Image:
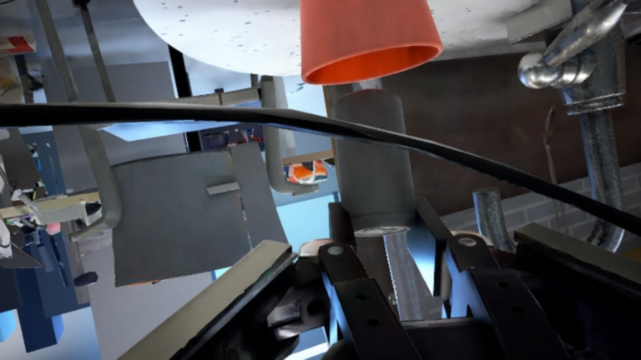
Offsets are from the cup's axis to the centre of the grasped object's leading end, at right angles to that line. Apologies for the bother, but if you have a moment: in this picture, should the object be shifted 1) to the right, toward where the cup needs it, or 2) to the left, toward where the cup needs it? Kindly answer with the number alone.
1
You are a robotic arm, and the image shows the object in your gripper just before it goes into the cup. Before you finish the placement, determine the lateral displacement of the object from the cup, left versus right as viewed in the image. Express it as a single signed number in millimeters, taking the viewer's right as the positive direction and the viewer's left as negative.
-4.5 mm
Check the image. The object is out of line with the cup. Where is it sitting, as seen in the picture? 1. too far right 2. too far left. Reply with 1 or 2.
2
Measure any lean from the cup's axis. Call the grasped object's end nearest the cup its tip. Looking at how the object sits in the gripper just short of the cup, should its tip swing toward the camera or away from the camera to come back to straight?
Its tip should swing 19.6° toward the camera.
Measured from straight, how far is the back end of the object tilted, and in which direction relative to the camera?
19.6°, toward the camera
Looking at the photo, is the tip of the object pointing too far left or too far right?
It's pointing too far right.
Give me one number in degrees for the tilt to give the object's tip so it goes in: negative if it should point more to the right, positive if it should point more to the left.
+3.1°
